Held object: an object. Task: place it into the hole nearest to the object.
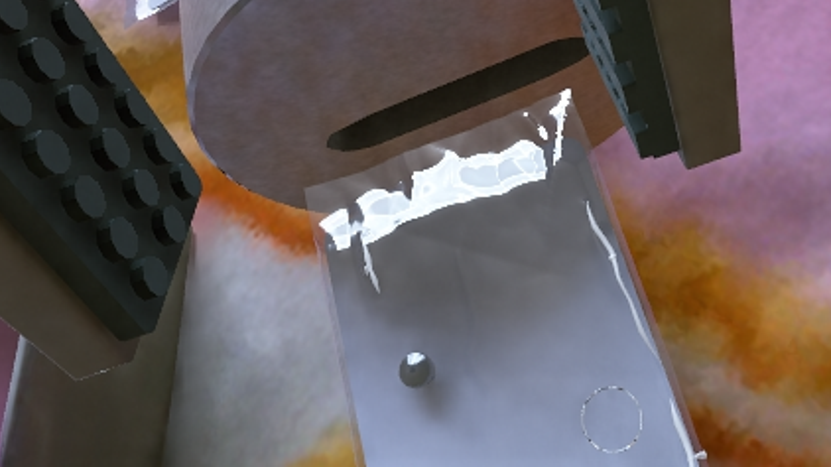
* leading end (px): (436, 138)
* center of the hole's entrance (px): (460, 95)
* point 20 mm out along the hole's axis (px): (498, 224)
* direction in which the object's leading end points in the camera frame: [-0.30, -0.86, 0.42]
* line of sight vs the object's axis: 64°
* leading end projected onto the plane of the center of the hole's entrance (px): (427, 106)
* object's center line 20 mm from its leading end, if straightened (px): (473, 276)

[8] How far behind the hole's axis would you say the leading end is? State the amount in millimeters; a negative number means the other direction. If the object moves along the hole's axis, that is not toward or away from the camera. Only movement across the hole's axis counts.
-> 0.3

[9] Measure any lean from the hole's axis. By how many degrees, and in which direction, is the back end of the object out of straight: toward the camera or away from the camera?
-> 6°, away from the camera

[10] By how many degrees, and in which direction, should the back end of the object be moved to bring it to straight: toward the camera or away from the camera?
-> 6°, toward the camera
